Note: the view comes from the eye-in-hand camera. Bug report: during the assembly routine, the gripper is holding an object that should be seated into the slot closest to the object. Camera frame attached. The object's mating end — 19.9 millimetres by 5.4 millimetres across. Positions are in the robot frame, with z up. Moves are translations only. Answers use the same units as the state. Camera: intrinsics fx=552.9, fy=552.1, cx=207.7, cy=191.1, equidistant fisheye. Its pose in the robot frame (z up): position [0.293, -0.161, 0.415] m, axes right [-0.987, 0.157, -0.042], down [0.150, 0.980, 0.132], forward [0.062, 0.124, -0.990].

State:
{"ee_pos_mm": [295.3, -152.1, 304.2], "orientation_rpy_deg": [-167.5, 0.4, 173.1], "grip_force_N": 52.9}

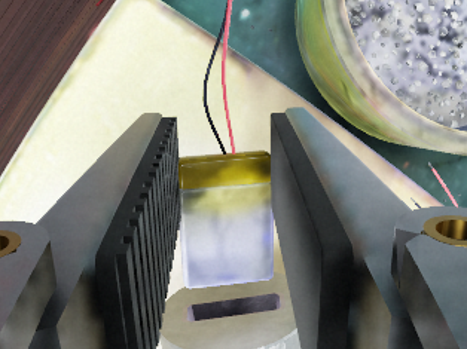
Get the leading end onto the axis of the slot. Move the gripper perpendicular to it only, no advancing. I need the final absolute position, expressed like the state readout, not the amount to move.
[295.2, -152.4, 302.7]

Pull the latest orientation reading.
[-167.5, 0.4, 173.1]

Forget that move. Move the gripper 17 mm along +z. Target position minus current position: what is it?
[0.0, 0.0, 17.0]
